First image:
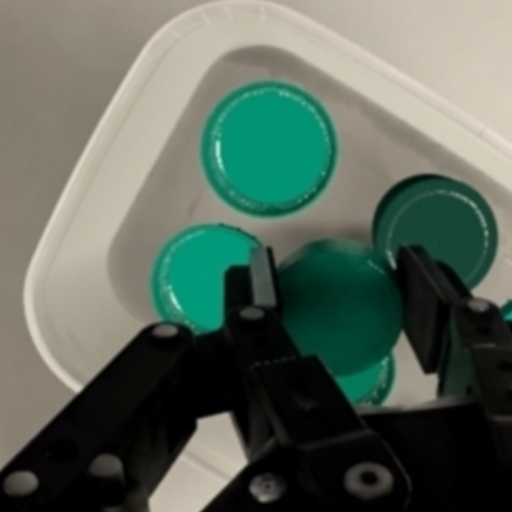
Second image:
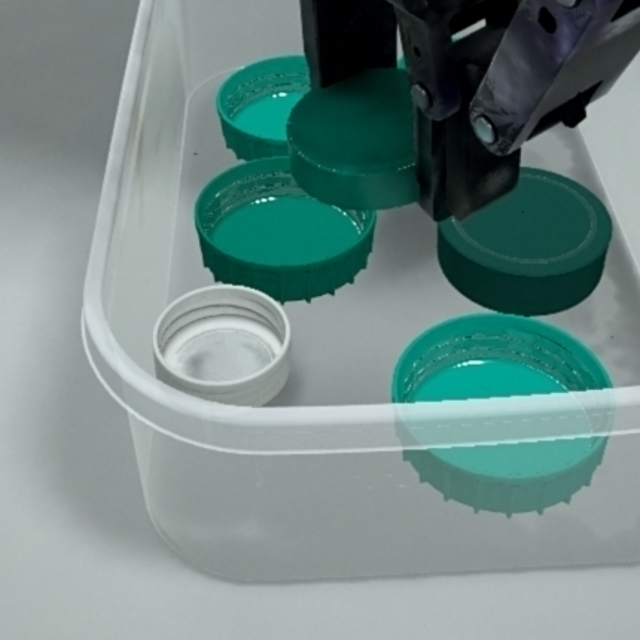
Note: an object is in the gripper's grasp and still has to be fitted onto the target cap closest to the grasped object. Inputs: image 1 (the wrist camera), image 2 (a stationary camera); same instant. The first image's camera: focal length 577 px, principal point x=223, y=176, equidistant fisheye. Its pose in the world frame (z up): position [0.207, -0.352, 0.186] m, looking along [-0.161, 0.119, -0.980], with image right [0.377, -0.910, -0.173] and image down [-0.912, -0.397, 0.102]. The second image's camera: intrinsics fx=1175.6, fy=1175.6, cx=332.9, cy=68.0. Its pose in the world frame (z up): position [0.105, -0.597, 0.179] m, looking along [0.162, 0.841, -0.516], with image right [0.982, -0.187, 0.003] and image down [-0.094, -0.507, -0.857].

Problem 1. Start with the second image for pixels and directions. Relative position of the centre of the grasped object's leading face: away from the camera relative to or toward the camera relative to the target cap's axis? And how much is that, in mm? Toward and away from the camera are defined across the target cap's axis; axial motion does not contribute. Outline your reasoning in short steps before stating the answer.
The second image: leading end at x=378, y=152, target cap at x=285, y=206
The first image: leading end at x=334, y=303, target cap at x=332, y=374
Let g be the gap along the axis, d the offset away from the second image's camera, and s the offset to the right in the second image
s ≈ 21.2 mm
In the second image it looks 12.0 mm out along the axis: 0.79 g + 0.61 d - 0.03 s = 12.0
In the first image it looks -21.5 mm out along the axis: 0.43 g - 0.55 d - 0.72 s = -21.5
Solving: g = 4.5 mm, d = 14.9 mm
=> 14.9 mm away
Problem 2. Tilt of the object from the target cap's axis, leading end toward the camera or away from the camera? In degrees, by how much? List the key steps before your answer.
Leading end at x=378, y=152
10 mm back along its center line: x=373, y=118
If it were straight, that would be at x=379, y=116
The difference has a component of 1.3 px toward the camera
At about 2.41 px/mm, that's 1.3 / 2.41 = 0.5 mm
Its rear end leans asin(0.5 / 10) = 3° that way, so its leading end points away from the camera
=> 3 deg away
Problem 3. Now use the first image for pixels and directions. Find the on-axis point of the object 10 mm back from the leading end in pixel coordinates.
x=333, y=318
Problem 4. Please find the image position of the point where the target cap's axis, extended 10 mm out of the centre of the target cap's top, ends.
x=332, y=388
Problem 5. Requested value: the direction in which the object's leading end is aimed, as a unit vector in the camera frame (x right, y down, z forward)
[0.19, -0.23, 0.95]
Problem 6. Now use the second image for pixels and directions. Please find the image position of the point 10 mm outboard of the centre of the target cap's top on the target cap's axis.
x=284, y=170
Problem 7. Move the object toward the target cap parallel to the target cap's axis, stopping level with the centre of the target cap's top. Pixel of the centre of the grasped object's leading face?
x=377, y=167
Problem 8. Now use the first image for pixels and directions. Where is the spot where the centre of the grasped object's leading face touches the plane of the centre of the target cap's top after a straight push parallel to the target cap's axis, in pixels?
x=334, y=298
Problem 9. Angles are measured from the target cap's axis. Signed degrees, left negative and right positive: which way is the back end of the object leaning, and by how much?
-2°
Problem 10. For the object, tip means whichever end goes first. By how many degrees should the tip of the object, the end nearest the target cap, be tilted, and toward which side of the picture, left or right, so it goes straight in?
2° to the left
